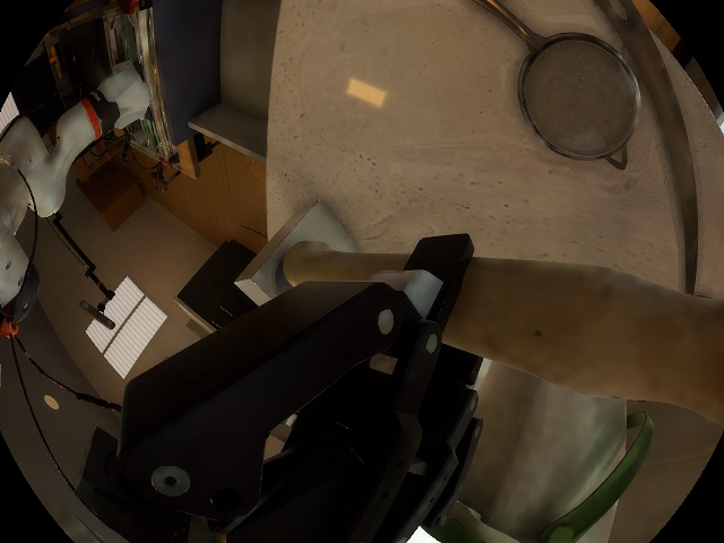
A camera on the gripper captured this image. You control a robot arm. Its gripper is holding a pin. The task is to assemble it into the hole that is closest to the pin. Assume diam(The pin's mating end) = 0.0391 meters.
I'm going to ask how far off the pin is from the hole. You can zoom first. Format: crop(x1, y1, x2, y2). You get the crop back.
crop(250, 190, 430, 370)
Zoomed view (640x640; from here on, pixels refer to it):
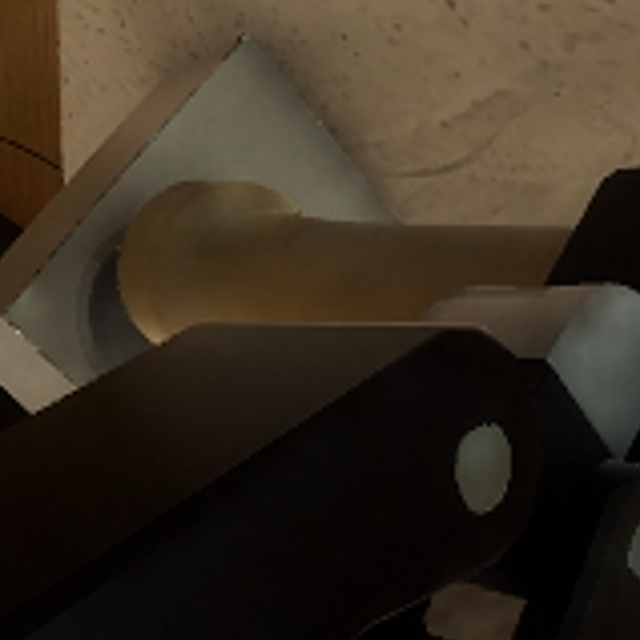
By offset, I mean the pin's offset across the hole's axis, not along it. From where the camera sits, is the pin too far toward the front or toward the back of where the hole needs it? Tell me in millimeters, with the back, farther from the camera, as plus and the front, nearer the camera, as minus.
-2 mm
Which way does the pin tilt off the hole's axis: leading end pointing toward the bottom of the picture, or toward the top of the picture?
Up
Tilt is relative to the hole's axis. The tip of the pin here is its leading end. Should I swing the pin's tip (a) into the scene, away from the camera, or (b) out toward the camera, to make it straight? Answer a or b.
b
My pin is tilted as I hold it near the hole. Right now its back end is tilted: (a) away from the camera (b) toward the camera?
b
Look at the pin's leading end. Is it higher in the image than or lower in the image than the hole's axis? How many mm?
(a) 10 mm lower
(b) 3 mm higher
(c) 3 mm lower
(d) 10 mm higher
d
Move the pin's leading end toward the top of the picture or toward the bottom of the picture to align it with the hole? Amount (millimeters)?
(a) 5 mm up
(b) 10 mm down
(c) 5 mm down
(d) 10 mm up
b
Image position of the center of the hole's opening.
[161, 314]
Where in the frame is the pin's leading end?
[195, 265]
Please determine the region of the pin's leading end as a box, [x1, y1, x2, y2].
[116, 180, 269, 350]
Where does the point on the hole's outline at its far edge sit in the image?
[227, 300]
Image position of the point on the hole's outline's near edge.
[90, 330]
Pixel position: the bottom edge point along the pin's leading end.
[205, 348]
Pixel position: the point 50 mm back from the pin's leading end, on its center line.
[311, 293]
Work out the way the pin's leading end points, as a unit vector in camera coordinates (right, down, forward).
[-0.59, -0.12, 0.80]
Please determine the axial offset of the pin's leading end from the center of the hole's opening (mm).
23 mm
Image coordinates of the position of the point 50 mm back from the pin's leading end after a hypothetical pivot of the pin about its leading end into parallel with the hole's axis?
[341, 232]
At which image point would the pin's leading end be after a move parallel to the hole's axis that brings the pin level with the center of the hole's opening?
[145, 277]
